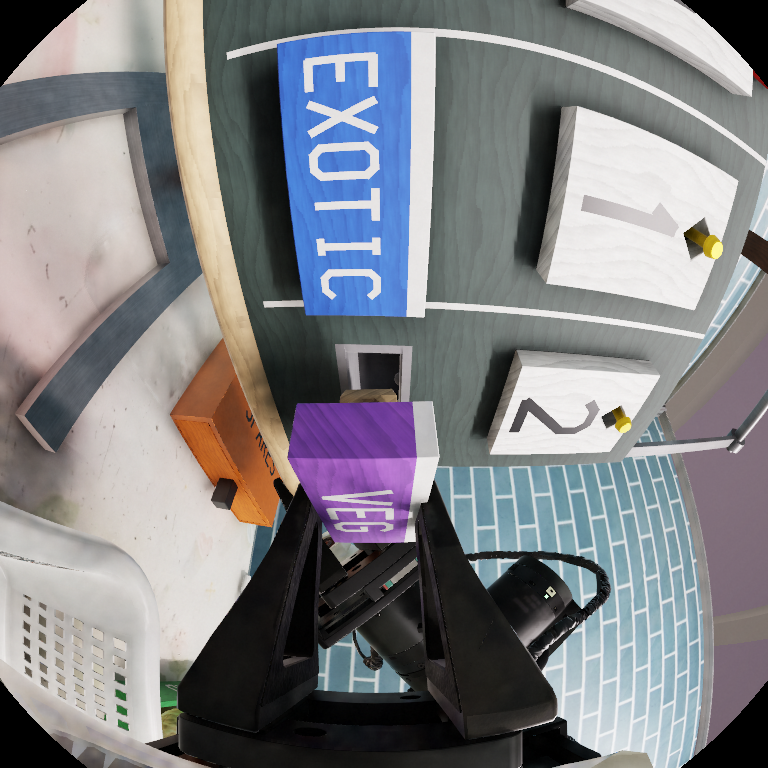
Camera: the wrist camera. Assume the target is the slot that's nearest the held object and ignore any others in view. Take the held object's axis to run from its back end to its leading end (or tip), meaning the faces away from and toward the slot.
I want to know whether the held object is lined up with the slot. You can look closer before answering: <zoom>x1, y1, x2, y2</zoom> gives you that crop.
<zoom>220, 260, 520, 560</zoom>
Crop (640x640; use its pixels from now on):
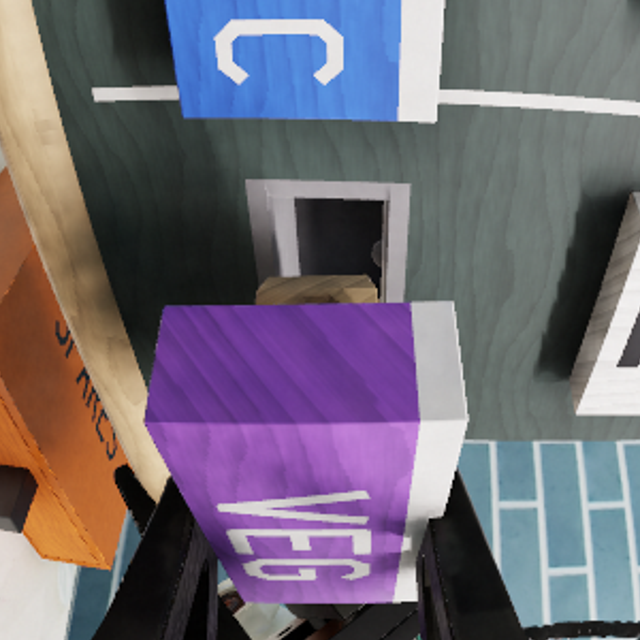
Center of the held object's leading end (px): (322, 344)
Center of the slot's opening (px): (330, 286)
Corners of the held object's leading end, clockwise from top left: (264, 273), (370, 271), (369, 399), (285, 401)
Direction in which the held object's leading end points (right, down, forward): [-0.01, -0.75, 0.66]

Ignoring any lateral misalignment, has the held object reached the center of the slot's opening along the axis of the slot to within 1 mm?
No
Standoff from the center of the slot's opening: 0.0162 m

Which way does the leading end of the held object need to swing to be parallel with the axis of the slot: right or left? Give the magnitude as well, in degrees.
Right, 5°

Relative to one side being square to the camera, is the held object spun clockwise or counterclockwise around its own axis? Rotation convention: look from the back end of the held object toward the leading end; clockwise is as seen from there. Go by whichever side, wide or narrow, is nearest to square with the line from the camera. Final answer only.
Counterclockwise

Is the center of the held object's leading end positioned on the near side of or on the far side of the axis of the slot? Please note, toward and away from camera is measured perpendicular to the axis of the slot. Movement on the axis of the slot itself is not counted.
Near side

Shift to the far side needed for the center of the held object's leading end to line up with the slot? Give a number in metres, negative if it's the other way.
0.0018

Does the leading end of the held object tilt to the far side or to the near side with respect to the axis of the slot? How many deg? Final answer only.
Near side, 5°

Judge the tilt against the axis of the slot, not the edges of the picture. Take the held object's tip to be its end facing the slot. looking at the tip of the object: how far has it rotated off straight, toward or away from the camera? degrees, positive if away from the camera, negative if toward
-5°

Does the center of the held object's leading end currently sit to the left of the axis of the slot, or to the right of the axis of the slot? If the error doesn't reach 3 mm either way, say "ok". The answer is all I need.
ok
